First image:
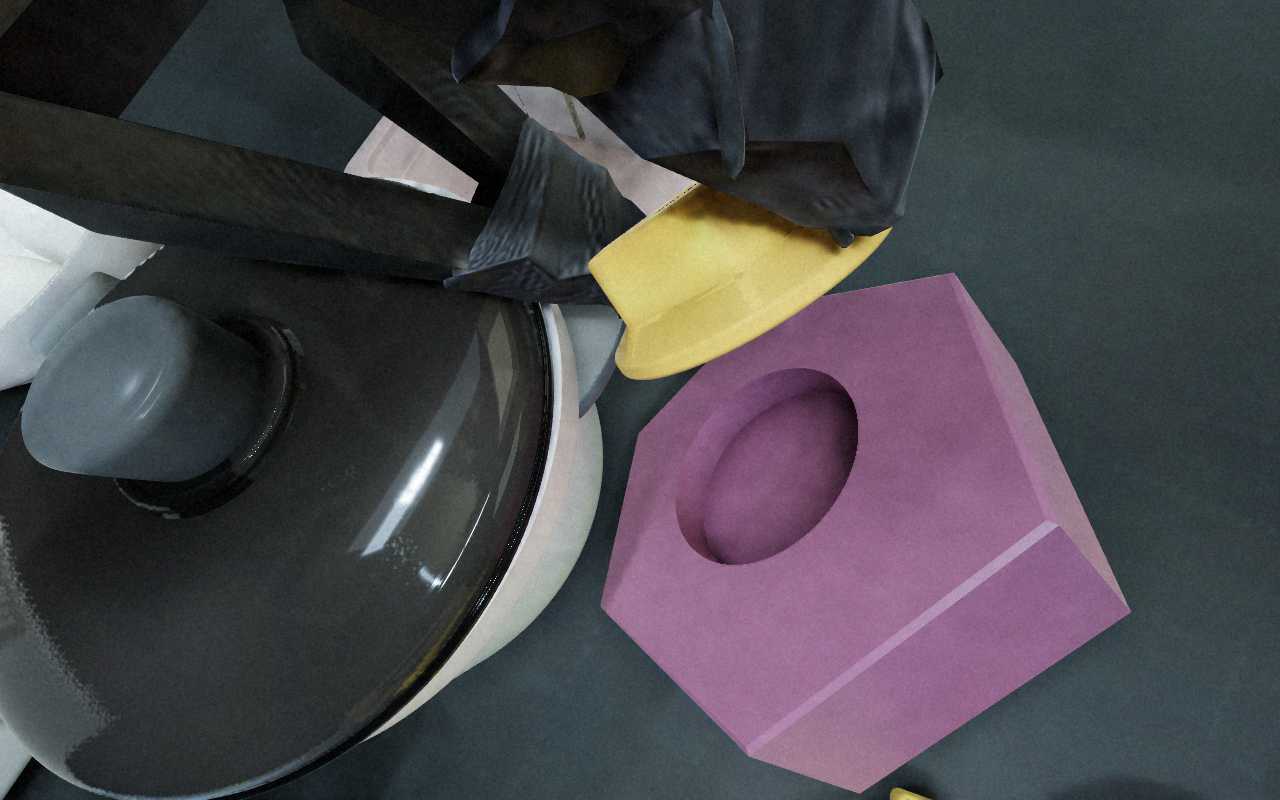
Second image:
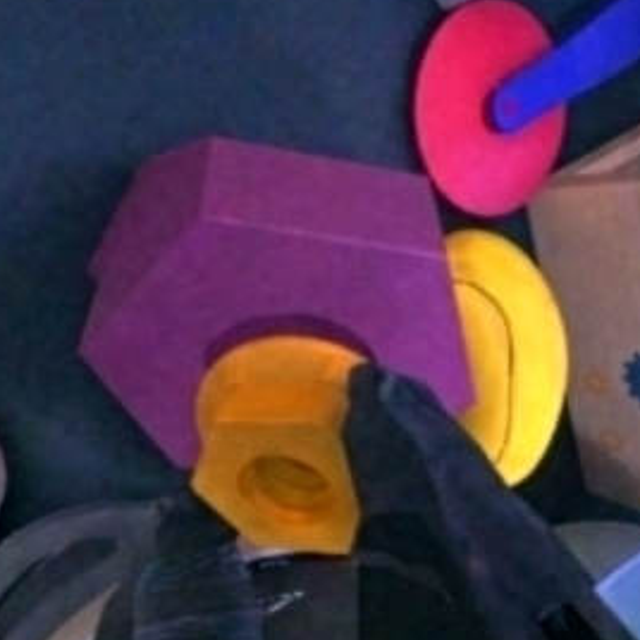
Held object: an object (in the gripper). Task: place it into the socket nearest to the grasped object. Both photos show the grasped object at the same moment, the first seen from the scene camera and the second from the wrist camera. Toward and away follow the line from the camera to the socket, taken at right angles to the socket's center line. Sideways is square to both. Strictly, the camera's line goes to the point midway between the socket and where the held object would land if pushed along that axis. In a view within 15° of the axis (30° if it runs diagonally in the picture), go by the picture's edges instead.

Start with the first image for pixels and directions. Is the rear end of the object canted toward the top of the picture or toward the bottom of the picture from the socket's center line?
up
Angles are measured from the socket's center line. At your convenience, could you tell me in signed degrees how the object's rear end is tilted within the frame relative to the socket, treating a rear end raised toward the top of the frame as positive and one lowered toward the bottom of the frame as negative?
+15°
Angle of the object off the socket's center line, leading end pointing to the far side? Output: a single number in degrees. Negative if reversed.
-10
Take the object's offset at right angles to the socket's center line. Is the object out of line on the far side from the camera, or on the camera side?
On the camera side, 10.8 mm.
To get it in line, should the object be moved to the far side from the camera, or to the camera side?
To the far side from the camera, 10.8 mm.
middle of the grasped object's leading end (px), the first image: [744, 291]
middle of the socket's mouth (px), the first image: [753, 458]
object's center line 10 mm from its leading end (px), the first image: [699, 215]
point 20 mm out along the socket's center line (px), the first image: [670, 393]
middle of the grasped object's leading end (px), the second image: [308, 430]
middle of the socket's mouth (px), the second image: [288, 381]
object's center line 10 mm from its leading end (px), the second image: [290, 477]
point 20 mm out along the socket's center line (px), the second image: [287, 463]
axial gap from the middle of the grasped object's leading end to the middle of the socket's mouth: 27.5 mm
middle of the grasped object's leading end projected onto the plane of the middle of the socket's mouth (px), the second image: [305, 308]
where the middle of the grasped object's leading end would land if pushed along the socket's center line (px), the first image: [866, 413]
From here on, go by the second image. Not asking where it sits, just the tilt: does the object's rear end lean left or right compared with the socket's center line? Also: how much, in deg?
15 degrees left
